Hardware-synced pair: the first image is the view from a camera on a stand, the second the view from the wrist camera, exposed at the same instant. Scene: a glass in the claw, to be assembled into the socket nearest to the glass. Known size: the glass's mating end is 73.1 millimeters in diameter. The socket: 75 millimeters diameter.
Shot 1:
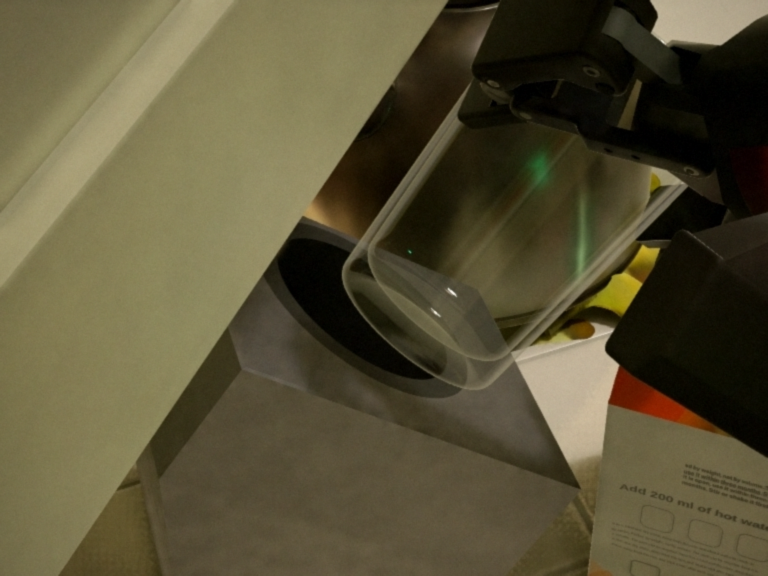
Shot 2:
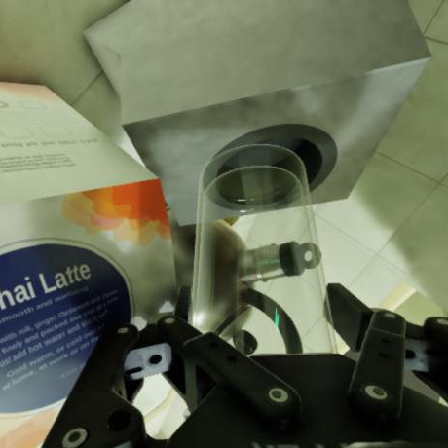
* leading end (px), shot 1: (412, 330)
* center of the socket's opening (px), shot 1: (363, 307)
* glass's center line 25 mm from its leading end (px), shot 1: (454, 278)
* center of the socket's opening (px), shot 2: (267, 177)
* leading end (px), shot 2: (250, 175)
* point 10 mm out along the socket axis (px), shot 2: (269, 189)
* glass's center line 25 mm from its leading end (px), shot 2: (252, 210)
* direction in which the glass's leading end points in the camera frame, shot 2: [-0.02, -0.98, 0.19]
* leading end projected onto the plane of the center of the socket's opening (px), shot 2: (249, 167)
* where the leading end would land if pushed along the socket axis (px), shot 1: (401, 343)

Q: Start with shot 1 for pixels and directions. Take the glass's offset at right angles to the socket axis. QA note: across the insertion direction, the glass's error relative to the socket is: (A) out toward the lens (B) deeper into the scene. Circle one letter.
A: A

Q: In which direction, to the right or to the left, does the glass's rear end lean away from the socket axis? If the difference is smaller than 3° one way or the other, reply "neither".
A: neither

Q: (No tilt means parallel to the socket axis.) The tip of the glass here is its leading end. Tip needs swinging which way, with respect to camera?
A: Away from the camera.

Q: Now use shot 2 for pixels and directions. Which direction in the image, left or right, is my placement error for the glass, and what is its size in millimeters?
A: Left, 10.9 mm

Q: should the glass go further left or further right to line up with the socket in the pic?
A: further right

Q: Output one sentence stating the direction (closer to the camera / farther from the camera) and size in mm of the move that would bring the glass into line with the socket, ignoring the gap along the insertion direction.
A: Move it 16.3 mm farther from the camera.
